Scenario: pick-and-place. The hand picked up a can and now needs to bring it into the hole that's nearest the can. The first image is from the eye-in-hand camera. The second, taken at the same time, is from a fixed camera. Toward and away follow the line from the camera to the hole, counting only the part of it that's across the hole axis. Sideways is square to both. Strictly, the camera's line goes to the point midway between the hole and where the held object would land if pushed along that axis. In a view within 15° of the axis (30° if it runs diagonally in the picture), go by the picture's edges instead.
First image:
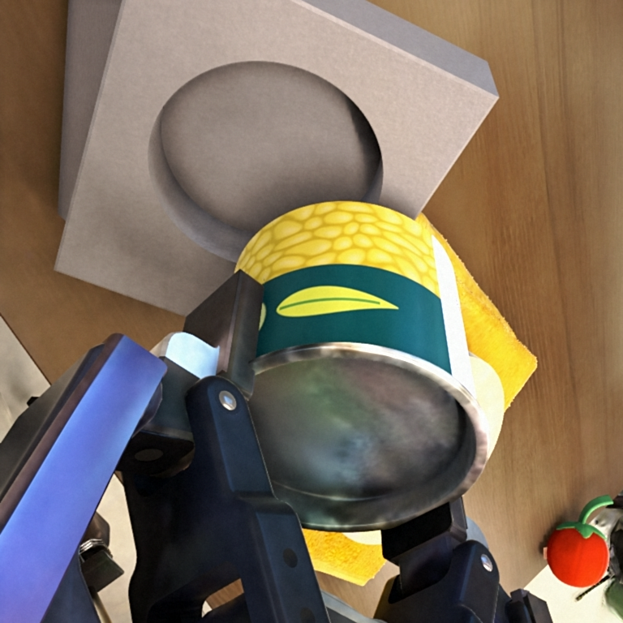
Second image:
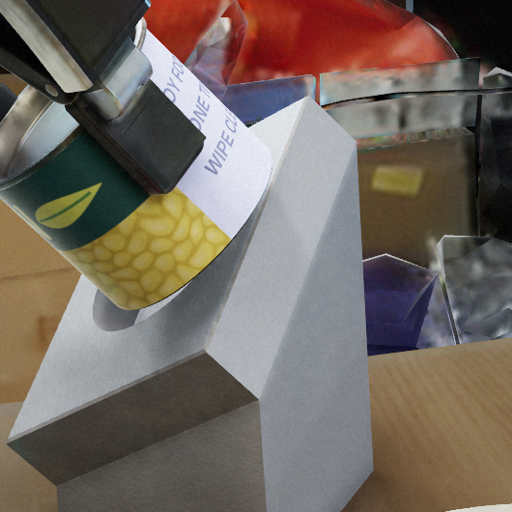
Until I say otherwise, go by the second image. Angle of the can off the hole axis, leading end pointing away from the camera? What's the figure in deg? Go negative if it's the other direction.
-1
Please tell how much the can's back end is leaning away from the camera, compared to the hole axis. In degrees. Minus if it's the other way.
+1
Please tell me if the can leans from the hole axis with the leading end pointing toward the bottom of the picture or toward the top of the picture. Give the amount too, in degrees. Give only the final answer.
Down, 1°
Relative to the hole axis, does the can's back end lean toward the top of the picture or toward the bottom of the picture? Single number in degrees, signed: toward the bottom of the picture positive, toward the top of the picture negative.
-1
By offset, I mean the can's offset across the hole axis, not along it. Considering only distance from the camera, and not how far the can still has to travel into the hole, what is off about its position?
It is too close to the camera
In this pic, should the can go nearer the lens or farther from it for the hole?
Farther
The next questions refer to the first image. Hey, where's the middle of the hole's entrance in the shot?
[265, 176]
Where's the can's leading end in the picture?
[343, 294]
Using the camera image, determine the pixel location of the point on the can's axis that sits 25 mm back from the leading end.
[342, 356]
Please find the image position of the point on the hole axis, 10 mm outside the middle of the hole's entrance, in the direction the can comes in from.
[261, 196]
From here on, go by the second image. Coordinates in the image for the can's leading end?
[192, 227]
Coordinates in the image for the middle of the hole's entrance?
[167, 248]
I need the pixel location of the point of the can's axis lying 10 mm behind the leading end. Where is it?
[168, 204]
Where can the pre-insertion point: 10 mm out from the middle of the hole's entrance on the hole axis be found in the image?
[144, 228]
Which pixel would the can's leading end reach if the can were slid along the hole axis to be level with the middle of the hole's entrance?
[223, 255]
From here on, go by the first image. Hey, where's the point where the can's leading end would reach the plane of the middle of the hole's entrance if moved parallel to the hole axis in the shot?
[344, 266]
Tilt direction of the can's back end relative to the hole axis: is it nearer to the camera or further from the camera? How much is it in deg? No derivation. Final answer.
Nearer, 1°
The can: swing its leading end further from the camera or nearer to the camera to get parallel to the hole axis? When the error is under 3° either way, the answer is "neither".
neither
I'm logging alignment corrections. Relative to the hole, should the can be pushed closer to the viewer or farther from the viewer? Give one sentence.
It should be pushed closer to the viewer.
